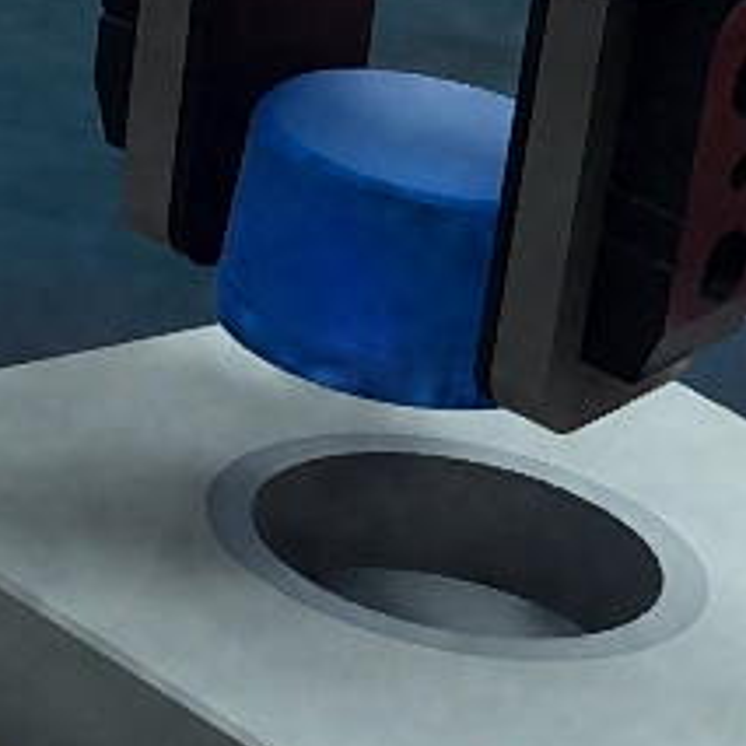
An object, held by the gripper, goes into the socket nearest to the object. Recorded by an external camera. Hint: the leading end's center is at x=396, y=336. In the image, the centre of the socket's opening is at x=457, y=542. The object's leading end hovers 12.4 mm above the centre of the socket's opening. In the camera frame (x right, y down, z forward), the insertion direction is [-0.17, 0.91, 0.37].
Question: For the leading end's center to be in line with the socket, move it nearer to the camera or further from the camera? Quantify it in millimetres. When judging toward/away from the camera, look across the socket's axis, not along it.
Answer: Nearer, 9 mm
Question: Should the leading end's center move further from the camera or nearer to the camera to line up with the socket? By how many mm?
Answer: Nearer, 9 mm
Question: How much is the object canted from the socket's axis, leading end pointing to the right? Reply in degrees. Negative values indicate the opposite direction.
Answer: 0
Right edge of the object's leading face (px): x=583, y=375
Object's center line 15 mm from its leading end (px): x=432, y=161
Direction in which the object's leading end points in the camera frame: [-0.18, 0.91, 0.37]
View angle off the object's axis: 68°
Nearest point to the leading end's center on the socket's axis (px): x=486, y=398
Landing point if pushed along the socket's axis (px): x=368, y=478
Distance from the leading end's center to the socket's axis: 12 mm
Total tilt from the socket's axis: 1°
